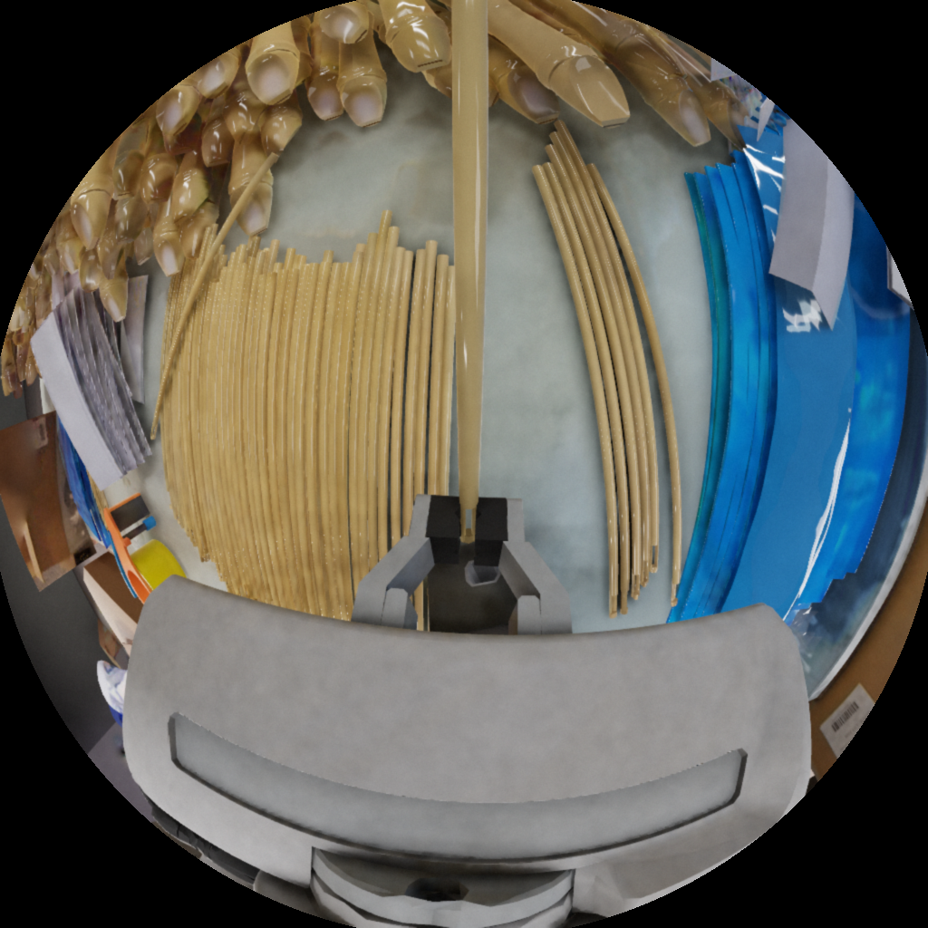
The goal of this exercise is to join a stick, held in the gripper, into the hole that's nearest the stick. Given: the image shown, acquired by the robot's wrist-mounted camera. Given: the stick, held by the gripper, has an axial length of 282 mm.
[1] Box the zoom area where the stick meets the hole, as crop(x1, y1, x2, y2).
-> crop(410, 480, 540, 610)
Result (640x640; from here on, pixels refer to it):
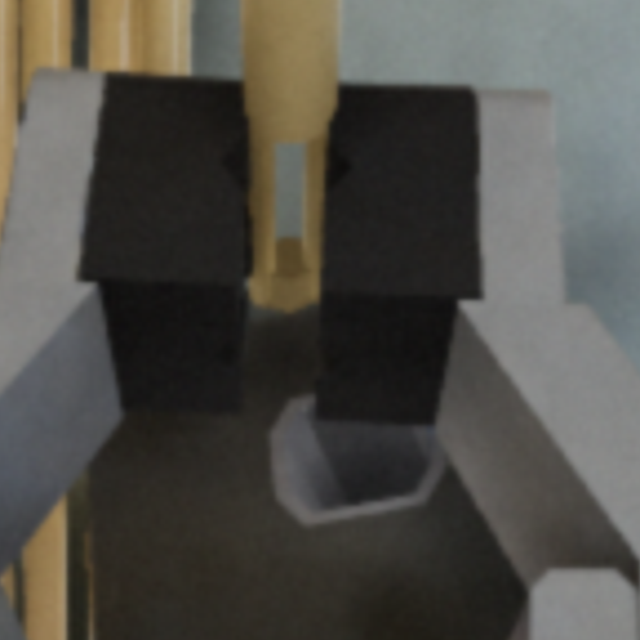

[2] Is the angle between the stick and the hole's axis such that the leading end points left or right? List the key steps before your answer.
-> Leading end at [288, 290]
20 mm back along its center line: [289, 125]
If it were straight, that would be at [219, 133]
The difference has a component of 67.6 px right
At about 15.48 px/mm, that's 67.6 / 15.48 = 4.4 mm
Its tail end leans asin(4.4 / 20) = 13° that way, so its leading end points left
So: left

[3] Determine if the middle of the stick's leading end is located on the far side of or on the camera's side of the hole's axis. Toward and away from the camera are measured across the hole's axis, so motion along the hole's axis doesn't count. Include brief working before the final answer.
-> Leading end at [288, 290], hole at [356, 449]
Gap along the axis ≈ 15.4 mm
Pushed straight in, it lands at [329, 385]
Its miss has a component of 70.0 px away from the camera
Scale that way ≈ 10.77 px/mm
Offset = 70.0 / 10.77 = 6.5 mm
So: far side
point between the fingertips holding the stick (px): [292, 116]
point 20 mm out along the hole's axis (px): [302, 329]
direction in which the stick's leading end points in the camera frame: [0.00, 0.71, 0.71]
